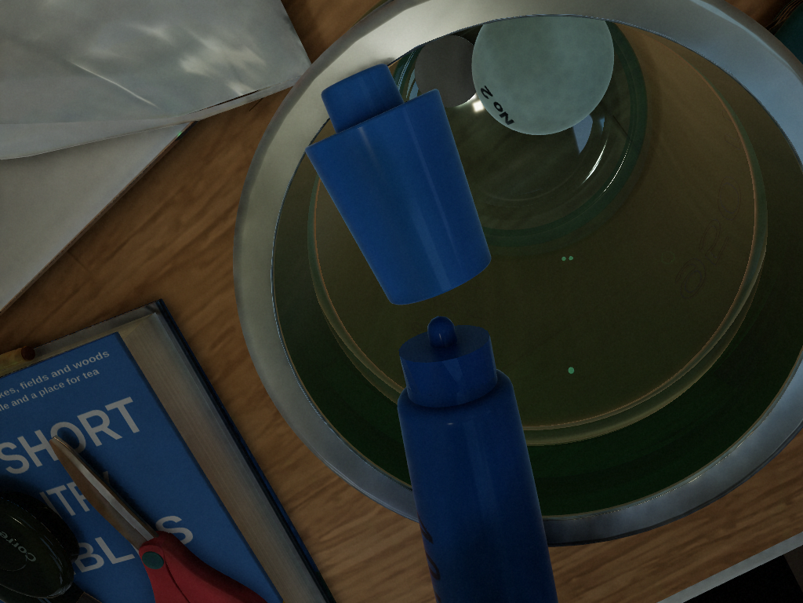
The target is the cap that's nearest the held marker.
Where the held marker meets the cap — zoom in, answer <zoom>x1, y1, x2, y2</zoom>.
<zoom>290, 200, 670, 580</zoom>
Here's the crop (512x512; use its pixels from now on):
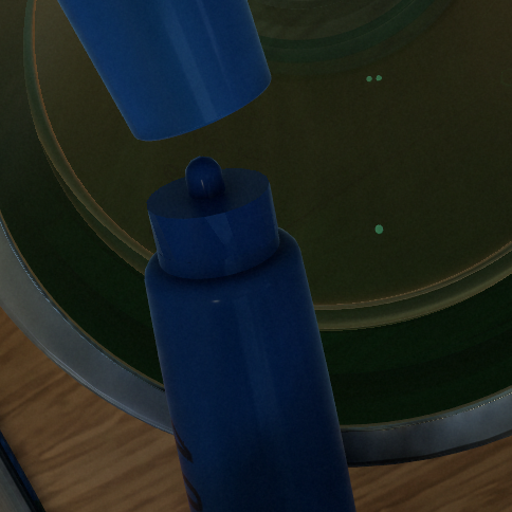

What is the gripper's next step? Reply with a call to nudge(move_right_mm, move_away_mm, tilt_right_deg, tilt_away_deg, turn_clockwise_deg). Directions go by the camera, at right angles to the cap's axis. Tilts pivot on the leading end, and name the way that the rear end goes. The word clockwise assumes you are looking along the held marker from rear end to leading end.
nudge(2.2, -0.3, 11, -2, 0)

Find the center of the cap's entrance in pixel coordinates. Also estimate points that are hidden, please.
(202, 106)

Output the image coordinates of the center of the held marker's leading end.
(200, 157)

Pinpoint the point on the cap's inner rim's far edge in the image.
(195, 93)

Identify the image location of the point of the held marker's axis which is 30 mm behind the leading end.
(254, 418)

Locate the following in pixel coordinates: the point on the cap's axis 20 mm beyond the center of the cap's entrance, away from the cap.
(279, 282)

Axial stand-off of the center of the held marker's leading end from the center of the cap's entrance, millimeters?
4.6 mm

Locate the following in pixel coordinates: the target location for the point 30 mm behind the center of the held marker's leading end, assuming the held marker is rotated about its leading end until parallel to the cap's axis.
(310, 406)

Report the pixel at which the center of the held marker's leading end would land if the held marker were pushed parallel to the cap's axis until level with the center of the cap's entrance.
(181, 115)

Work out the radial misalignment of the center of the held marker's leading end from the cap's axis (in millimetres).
2.2 mm
